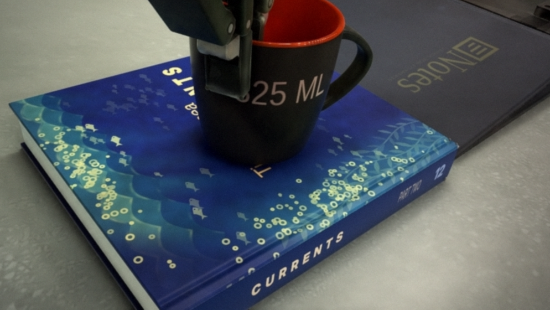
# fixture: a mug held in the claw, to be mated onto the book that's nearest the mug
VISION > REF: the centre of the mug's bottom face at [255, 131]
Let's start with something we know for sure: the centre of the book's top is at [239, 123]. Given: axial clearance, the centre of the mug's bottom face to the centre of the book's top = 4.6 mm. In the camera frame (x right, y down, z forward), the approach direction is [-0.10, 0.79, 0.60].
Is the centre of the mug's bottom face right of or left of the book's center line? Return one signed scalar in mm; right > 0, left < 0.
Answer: 11.8

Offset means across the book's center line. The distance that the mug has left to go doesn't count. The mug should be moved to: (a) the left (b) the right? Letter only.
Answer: a

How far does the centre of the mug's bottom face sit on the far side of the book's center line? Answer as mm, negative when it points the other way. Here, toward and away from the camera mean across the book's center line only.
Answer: -14.7

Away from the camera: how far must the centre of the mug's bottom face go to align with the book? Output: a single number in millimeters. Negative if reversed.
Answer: 14.7

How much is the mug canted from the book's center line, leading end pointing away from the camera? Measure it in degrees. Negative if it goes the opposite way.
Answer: 0
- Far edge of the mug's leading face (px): [257, 103]
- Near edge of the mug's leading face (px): [254, 165]
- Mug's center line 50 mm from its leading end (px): [262, 65]
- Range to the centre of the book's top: 34.6 cm
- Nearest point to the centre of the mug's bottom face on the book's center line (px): [239, 118]
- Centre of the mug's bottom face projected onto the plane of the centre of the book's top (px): [255, 137]
